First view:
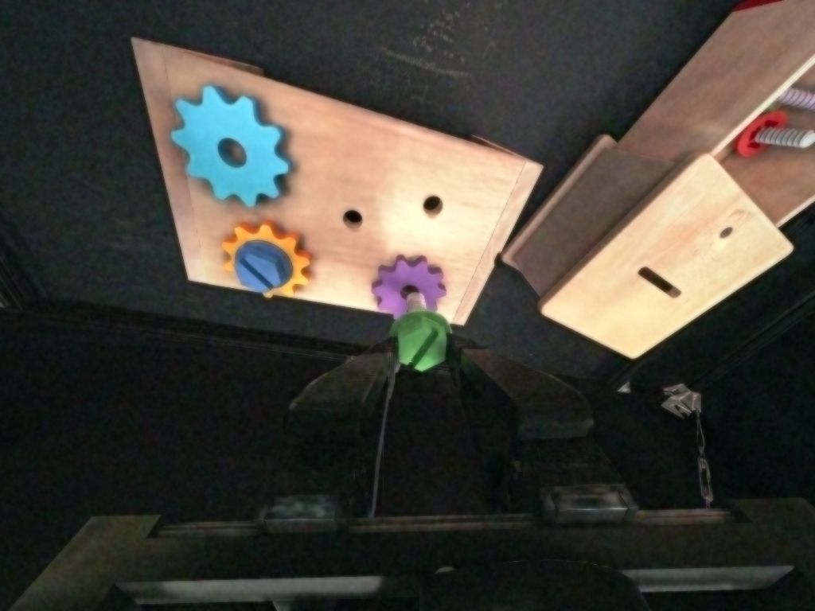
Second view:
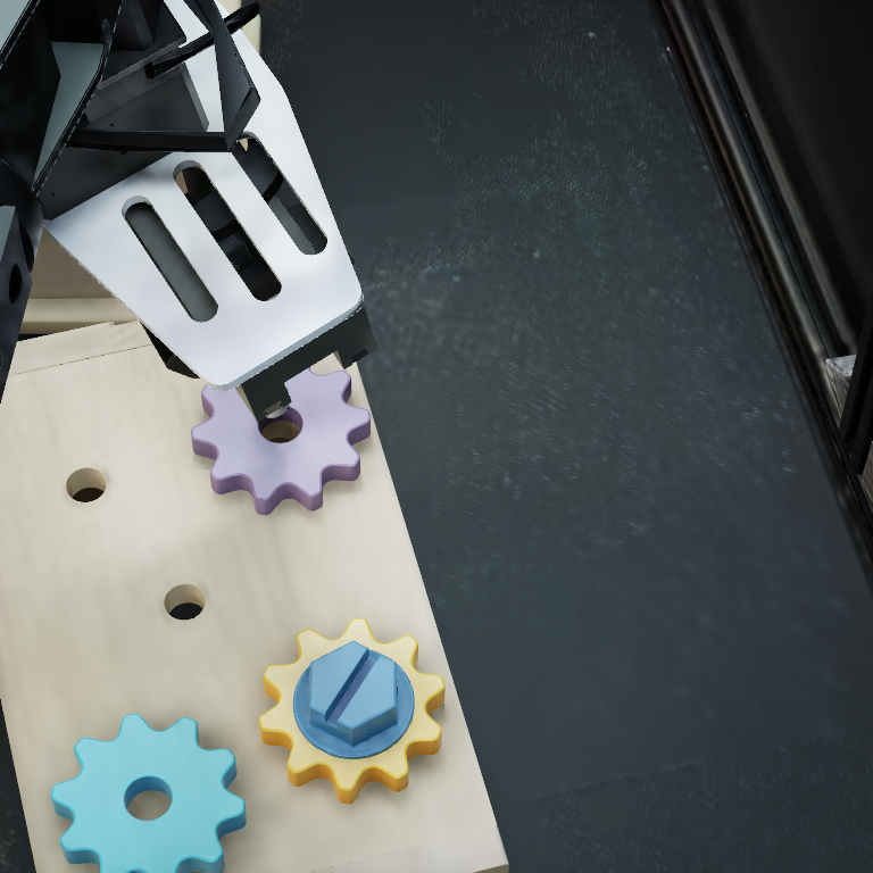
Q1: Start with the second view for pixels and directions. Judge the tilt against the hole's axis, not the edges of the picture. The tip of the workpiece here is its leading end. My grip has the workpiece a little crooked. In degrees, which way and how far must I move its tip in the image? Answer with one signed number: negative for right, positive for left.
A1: 8°
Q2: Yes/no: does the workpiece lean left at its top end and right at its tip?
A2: yes
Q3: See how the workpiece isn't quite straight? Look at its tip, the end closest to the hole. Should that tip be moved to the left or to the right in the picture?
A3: Left
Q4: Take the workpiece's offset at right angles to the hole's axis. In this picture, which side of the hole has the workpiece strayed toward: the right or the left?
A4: It has strayed toward the left.
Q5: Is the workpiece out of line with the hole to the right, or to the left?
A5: left
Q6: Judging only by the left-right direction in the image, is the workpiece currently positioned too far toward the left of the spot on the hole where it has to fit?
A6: Yes
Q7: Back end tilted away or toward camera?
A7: toward
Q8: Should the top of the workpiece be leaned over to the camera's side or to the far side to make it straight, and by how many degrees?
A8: To the far side, 5 degrees.
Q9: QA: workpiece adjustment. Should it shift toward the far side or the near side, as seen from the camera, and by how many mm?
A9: Near side, 3.7 mm
